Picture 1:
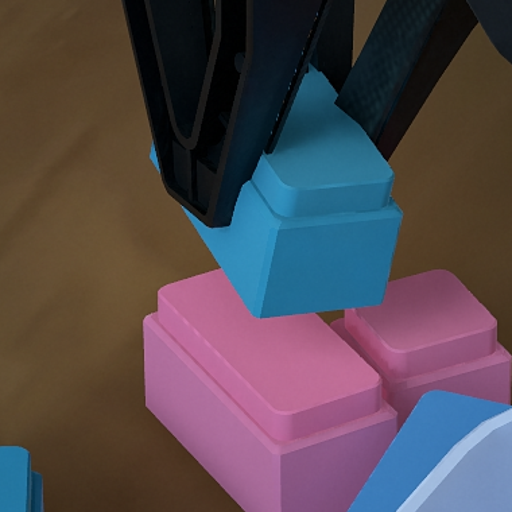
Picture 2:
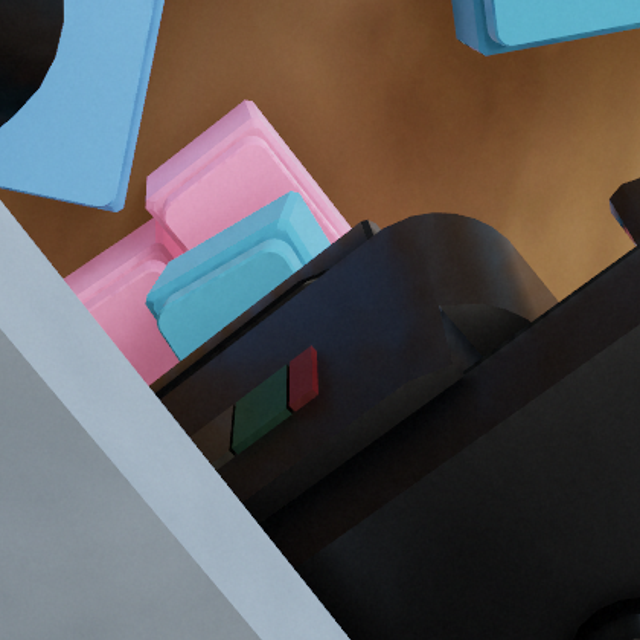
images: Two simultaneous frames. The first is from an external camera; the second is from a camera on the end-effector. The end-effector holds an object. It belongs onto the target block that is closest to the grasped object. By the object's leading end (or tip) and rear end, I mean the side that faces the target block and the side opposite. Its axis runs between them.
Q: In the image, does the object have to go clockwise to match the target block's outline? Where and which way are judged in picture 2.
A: No.
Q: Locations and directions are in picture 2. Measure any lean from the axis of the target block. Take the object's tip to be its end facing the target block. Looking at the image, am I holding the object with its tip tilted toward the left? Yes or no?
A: No
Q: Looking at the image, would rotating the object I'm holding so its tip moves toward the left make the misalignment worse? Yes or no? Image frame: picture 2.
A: No
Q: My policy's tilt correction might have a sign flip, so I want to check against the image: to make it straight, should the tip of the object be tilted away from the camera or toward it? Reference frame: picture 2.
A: The tip should be tilted toward the camera.
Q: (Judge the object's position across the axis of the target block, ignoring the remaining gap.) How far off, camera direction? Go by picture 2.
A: 6.5 mm too far from the camera.
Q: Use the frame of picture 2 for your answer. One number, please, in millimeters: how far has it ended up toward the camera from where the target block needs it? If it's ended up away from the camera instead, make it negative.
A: -6.5 mm
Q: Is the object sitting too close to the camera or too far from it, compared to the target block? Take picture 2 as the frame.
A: Too far
